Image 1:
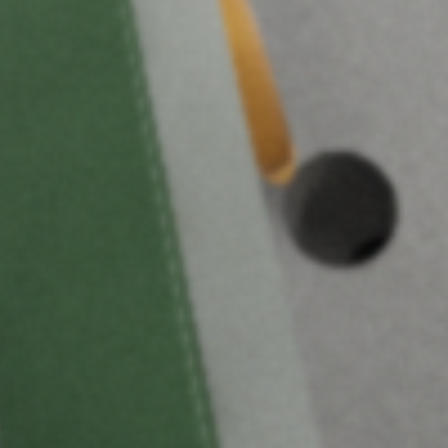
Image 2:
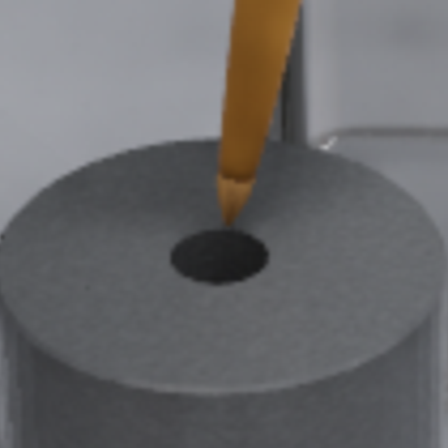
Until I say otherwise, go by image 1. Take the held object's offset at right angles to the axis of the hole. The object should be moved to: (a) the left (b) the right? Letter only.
b
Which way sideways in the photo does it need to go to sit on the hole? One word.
right
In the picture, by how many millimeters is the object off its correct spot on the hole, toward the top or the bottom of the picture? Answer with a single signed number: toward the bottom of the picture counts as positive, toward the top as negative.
-2.4 mm
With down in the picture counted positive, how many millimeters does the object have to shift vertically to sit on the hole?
2.4 mm
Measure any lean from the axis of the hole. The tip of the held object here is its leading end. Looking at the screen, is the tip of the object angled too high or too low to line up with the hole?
Too low
